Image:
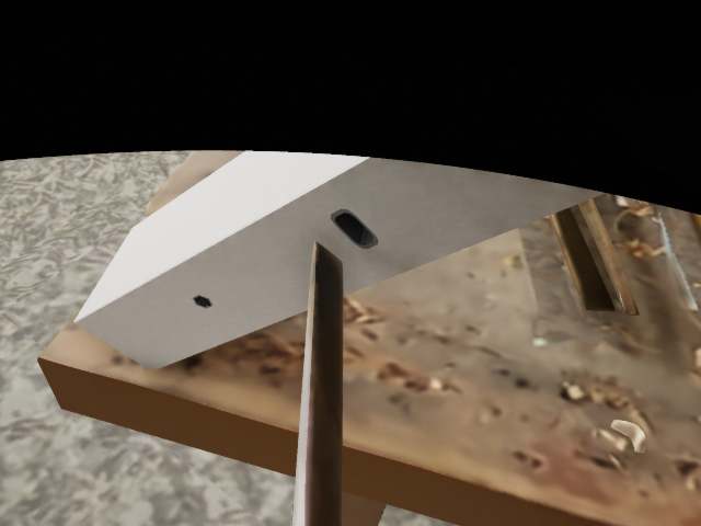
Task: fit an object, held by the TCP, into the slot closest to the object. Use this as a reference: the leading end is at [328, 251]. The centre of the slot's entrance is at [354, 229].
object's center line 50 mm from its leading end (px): [319, 478]
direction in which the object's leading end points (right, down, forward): [0.01, -0.75, 0.66]
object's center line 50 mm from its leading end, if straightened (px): [262, 471]
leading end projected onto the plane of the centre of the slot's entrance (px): [336, 226]
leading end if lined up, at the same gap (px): [347, 254]
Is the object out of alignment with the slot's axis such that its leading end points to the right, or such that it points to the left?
left
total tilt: 11°
